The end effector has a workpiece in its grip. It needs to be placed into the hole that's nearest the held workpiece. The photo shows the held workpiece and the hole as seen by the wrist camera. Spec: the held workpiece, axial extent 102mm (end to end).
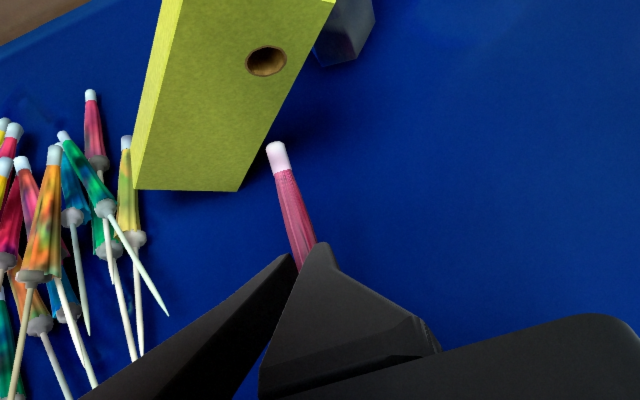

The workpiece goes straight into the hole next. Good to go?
No. Tilt the workpiece's back end 3° to the left and 20° toward the viewer, pivoting on its leading end. Move the workpiece 3.1 mm to the right and 4.4 mm toward the viewer. Then guide it straight in.
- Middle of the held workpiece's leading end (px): (273, 142)
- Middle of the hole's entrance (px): (266, 61)
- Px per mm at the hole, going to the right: 3.6
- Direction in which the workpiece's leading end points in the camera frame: [-0.29, -0.95, 0.14]
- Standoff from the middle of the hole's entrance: 24.2 mm
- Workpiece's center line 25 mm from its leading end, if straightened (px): (293, 226)
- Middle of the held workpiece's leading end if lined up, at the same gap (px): (283, 130)
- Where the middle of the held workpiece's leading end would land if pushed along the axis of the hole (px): (257, 74)
